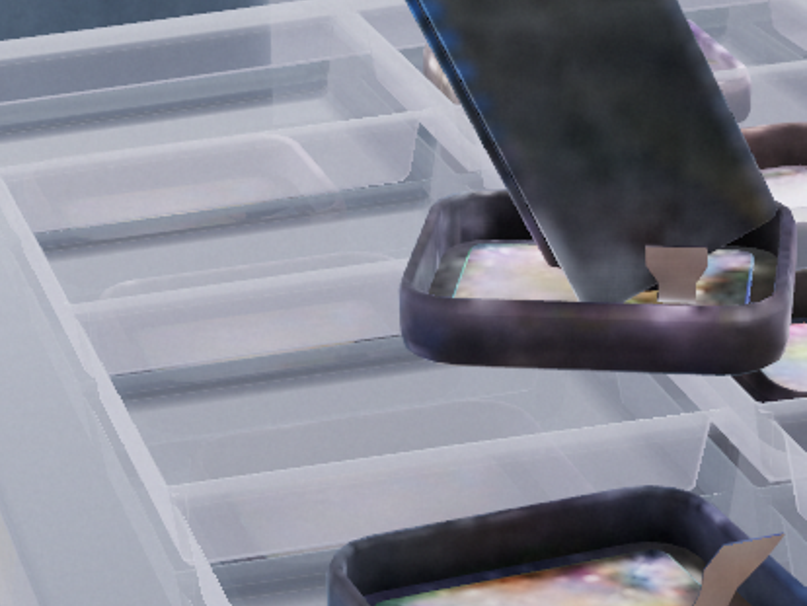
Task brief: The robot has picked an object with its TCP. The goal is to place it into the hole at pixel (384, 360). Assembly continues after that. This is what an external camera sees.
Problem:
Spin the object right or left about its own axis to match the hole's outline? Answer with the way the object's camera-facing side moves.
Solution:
right
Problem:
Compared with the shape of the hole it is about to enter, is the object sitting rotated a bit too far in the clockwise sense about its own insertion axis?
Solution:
Yes
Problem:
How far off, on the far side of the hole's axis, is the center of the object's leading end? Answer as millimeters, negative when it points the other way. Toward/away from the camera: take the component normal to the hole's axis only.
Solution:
9
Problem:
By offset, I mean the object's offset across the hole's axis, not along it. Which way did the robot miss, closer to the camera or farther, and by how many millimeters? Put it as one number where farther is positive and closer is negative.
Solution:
+9 mm
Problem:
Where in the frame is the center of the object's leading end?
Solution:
(601, 313)
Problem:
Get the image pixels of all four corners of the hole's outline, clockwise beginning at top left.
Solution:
(78, 318), (570, 254), (719, 407), (166, 484)
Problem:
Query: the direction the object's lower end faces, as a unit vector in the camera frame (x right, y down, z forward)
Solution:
[0.07, 0.94, 0.33]
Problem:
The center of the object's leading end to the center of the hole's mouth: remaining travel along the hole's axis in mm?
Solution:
2 mm
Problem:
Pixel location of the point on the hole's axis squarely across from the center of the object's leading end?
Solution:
(383, 342)
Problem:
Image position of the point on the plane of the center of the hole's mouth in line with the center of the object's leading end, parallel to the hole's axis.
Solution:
(600, 332)
